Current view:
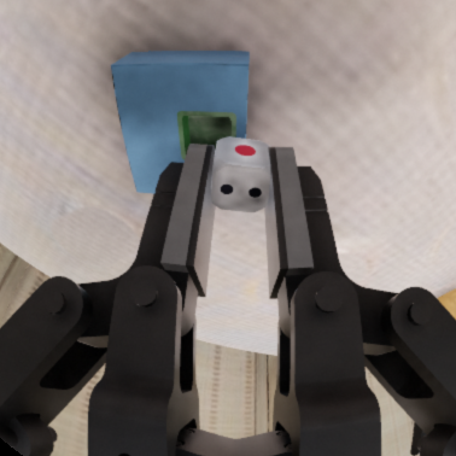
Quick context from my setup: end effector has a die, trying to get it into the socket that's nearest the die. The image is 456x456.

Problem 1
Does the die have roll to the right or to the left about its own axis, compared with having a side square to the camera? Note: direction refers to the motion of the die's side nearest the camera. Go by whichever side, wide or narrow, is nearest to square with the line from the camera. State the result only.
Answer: right
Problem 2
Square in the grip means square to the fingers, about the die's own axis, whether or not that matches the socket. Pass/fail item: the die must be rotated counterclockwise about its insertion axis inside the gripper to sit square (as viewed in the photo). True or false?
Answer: True
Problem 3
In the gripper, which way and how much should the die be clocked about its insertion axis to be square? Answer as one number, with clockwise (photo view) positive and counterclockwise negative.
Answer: -7°
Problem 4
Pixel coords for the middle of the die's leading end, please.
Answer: (241, 160)
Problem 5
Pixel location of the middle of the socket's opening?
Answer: (207, 137)
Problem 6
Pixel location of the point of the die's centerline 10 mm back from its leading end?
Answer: (241, 179)
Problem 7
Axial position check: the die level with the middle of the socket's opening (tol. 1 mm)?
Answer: no
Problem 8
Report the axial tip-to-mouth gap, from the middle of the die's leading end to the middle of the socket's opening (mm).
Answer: 13
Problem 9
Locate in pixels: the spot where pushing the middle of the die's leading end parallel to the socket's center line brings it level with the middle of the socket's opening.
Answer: (242, 139)
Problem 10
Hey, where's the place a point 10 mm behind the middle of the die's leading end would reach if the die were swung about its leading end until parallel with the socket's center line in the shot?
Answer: (240, 180)
